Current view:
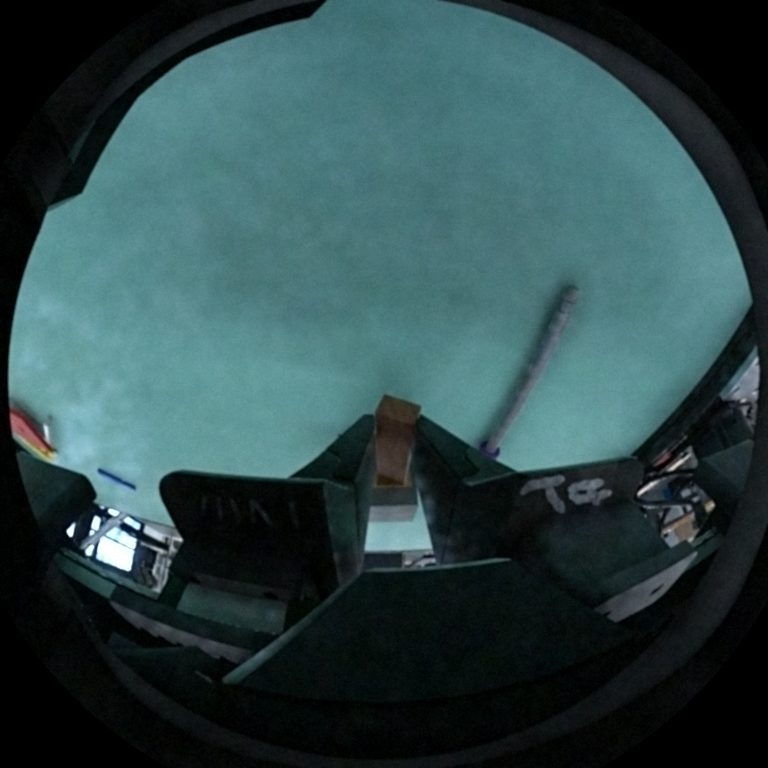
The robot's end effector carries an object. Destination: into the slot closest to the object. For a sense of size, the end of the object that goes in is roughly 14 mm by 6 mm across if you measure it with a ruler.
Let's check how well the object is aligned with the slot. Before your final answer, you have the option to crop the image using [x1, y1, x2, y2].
[330, 400, 430, 500]
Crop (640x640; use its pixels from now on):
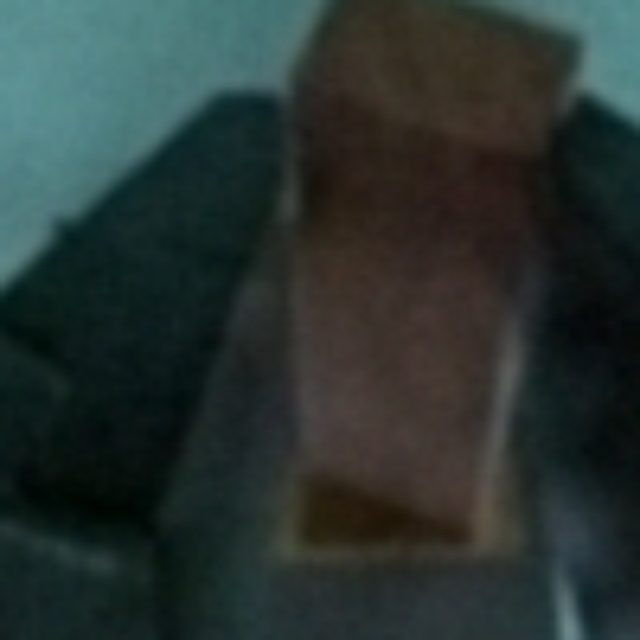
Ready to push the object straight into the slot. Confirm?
Not yet. Turn the object 23° counterclockwise, as seen from its tail end. Then slide it straight in.
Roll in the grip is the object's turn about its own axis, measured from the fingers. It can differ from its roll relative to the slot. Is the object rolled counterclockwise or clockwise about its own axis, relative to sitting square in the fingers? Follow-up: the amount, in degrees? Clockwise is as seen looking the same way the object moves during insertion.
clockwise, 23°
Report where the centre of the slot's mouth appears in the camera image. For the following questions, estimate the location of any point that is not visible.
(393, 501)
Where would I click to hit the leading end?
(396, 483)
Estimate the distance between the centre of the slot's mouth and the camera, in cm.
15.3 cm
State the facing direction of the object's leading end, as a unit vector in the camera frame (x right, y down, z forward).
[-0.02, 0.67, 0.74]
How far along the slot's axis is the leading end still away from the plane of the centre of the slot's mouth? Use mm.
4.3 mm
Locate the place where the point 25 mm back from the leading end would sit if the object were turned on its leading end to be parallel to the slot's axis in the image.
(413, 323)
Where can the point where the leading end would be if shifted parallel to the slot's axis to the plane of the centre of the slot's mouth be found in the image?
(393, 506)
